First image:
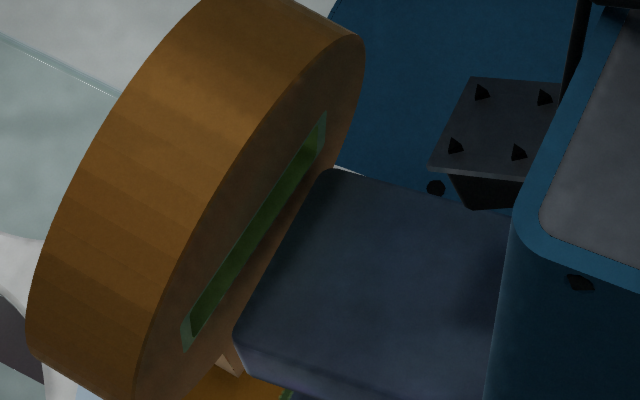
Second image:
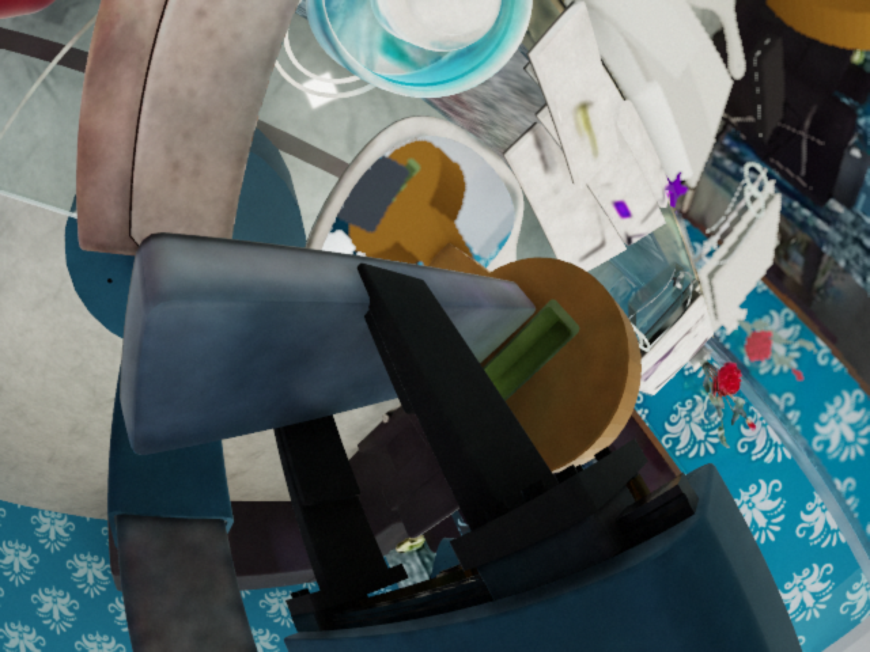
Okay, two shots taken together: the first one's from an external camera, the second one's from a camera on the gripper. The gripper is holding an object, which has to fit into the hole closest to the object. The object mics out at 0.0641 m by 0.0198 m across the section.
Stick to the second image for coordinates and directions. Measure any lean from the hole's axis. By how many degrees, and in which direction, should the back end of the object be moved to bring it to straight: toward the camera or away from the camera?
12°, away from the camera

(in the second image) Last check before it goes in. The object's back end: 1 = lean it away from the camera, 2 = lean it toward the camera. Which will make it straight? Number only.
1

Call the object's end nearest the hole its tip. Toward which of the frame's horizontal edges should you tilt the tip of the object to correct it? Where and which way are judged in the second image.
Toward the bottom edge

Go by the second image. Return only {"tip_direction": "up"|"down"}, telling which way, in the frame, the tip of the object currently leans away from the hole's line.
{"tip_direction": "up"}

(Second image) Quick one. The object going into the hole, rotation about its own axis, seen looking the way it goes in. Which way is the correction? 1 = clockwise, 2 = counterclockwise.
2

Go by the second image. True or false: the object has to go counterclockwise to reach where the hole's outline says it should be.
True.

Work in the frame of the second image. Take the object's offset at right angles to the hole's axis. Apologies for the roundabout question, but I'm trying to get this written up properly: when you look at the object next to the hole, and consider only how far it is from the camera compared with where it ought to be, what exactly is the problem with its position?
It's too far from the camera

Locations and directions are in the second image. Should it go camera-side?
Yes.
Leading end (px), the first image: [281, 267]
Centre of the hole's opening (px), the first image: [255, 230]
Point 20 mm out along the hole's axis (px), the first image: [317, 266]
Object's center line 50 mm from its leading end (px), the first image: [439, 315]
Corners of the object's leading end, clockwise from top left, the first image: [320, 166], [333, 204], [242, 370], [225, 336]
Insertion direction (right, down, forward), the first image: [-0.86, -0.48, 0.19]
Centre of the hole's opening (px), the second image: [516, 362]
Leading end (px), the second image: [487, 333]
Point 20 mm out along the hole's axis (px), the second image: [497, 354]
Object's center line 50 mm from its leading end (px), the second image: [435, 338]
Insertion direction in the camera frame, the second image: [0.66, 0.26, 0.71]
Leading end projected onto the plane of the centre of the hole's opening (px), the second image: [495, 337]
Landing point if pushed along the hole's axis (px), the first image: [259, 254]
